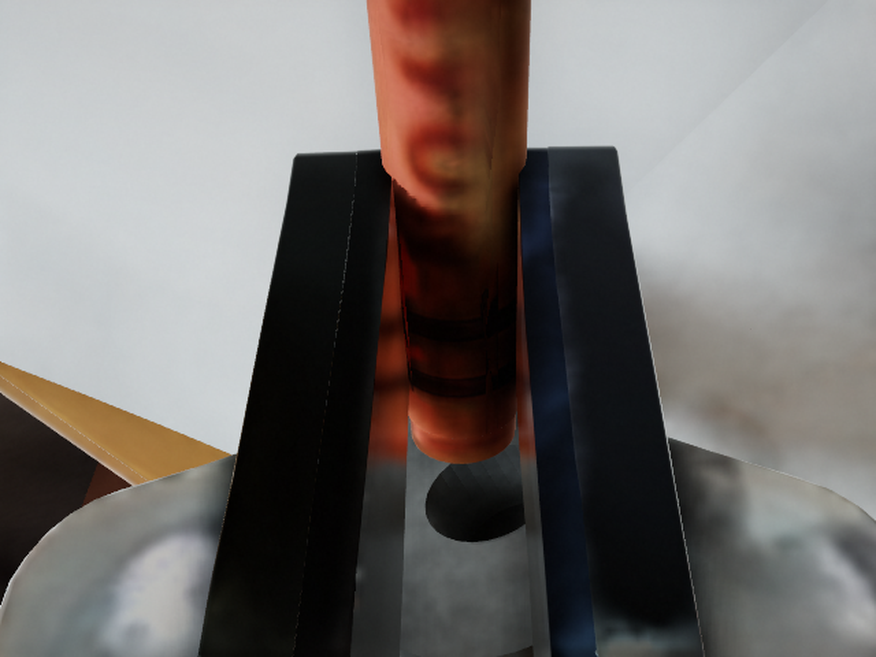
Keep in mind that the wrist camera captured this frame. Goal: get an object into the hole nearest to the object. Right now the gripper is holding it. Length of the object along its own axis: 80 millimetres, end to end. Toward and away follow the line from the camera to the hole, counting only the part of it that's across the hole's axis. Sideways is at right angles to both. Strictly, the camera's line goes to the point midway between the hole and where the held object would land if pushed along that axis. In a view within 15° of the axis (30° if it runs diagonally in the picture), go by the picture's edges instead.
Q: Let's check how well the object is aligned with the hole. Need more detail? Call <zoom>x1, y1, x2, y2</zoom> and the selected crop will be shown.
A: <zoom>100, 90, 620, 610</zoom>
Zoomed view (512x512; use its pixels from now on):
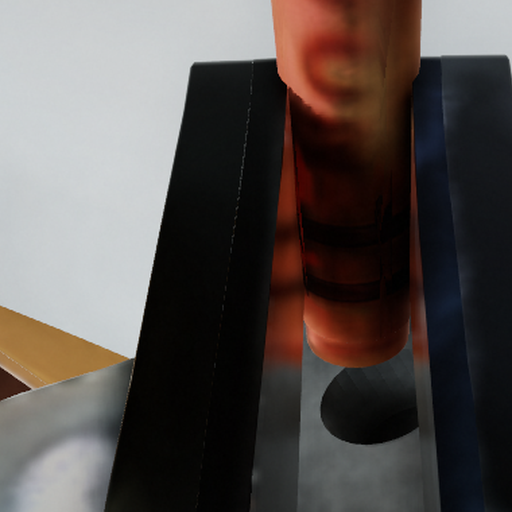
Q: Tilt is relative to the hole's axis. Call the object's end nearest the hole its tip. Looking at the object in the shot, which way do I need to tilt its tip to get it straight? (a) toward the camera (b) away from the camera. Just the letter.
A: a
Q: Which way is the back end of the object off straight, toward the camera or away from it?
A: Toward the camera, by 10°.
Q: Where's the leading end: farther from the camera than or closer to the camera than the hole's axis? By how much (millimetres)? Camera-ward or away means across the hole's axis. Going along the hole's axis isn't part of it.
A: farther, 1.9 mm
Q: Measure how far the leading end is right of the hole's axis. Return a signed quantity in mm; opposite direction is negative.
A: 1.0
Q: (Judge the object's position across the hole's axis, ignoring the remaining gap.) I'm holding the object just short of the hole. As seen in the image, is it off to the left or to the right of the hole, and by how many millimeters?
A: To the right, 1.0 mm
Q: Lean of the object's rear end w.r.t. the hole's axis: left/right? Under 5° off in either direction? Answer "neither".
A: right
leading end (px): (357, 338)
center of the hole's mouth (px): (381, 394)
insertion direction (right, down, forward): [0.39, 0.67, 0.63]
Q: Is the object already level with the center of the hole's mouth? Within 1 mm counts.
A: no
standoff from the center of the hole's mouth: 6.4 mm
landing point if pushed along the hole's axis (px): (382, 376)
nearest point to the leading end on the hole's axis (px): (356, 356)
